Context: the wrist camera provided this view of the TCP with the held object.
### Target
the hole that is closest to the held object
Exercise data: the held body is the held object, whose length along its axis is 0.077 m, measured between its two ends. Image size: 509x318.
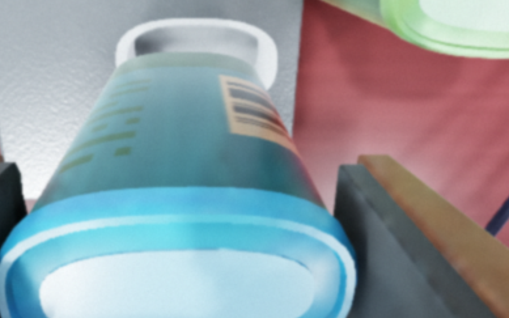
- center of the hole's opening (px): [197, 64]
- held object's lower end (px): [186, 92]
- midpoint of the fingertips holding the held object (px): [185, 245]
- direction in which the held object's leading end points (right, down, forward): [-0.07, -0.39, 0.92]
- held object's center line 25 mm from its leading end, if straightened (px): [184, 127]
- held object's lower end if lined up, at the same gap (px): [198, 79]
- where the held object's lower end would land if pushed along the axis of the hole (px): [187, 75]
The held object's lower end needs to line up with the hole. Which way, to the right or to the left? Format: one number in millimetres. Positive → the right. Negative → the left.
3.1
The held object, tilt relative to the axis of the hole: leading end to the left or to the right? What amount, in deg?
0°
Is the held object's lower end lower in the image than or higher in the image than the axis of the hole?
lower
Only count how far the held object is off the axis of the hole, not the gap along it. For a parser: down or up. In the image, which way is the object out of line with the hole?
down
